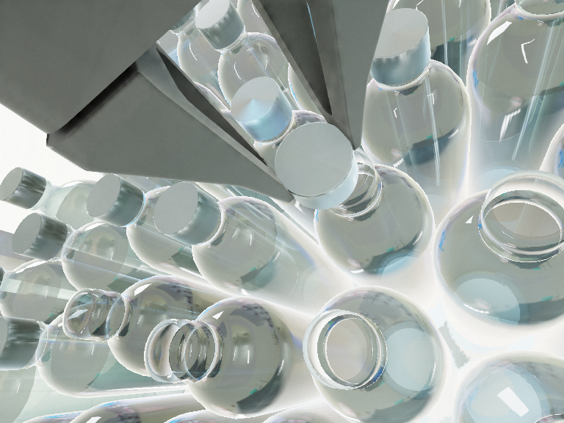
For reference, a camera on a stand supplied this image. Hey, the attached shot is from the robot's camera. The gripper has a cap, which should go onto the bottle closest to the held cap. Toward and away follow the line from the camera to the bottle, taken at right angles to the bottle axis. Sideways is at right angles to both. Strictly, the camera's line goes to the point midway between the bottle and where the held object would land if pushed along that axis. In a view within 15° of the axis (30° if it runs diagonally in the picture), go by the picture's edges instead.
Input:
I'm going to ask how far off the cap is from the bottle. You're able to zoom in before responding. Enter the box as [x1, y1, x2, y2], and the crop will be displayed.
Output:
[240, 90, 410, 260]
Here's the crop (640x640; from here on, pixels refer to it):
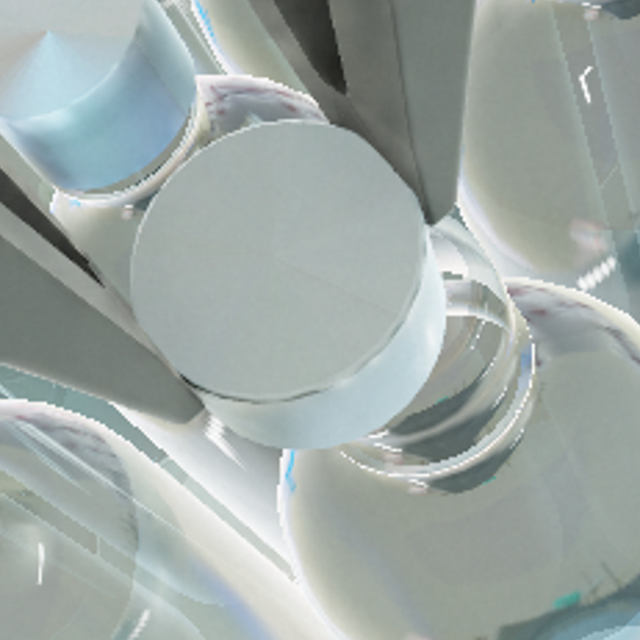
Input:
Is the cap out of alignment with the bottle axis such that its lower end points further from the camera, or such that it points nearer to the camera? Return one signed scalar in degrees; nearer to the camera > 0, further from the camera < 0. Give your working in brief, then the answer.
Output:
If it were straight, the cap would be seen about 35° from end-on
It's seen about 24° from end-on
Its top leans 35 - 24 = 11° nearer to the camera, so its lower end points further from the camera
Answer: -11
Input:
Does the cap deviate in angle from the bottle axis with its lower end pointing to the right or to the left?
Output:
Left
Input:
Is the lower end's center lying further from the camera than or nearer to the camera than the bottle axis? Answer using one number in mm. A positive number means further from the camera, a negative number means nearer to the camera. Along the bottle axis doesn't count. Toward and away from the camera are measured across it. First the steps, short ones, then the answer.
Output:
Lower end at [308, 319], bottle at [377, 303]
Gap along the axis ≈ 6.0 mm
Pushed straight on, it lands at [327, 345]
Its miss has a component of 7.6 px nearer to the camera
Scale that way ≈ 7.79 px/mm
Offset = 7.6 / 7.79 = 1.0 mm
Answer: -1.0
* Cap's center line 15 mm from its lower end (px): [275, 263]
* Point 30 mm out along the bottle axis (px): [279, 142]
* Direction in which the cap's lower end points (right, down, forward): [0.31, 0.25, 0.92]
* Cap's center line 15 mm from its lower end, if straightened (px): [256, 246]
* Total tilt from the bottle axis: 11°
